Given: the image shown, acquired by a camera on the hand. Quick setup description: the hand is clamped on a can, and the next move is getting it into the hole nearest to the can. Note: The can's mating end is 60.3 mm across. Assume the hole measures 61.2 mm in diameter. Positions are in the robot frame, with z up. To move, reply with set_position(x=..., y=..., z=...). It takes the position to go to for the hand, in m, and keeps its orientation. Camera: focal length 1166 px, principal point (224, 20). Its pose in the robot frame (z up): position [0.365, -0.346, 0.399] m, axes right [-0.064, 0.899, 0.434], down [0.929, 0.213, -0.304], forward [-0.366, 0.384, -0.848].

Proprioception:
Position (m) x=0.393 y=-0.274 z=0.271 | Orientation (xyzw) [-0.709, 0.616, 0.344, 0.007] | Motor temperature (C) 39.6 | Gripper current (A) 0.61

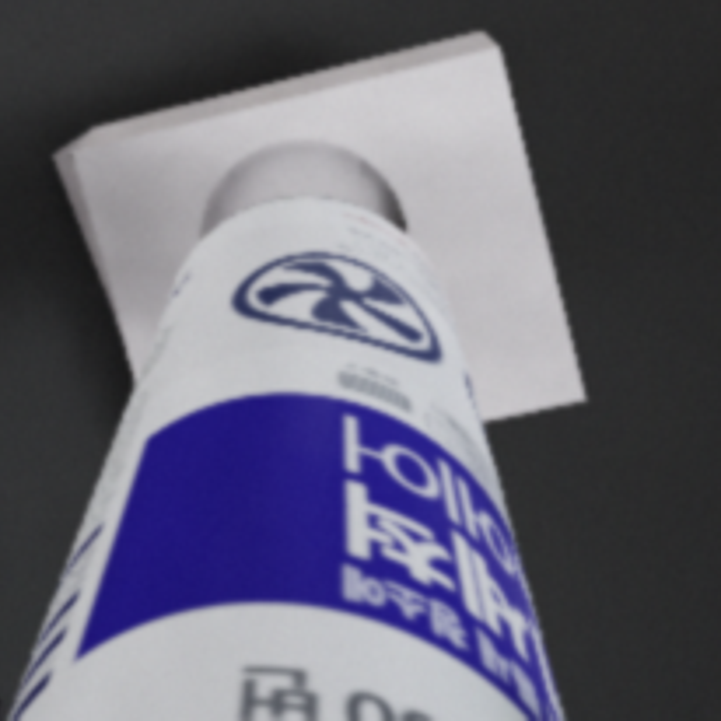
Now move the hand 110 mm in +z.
set_position(x=0.393, y=-0.274, z=0.381)
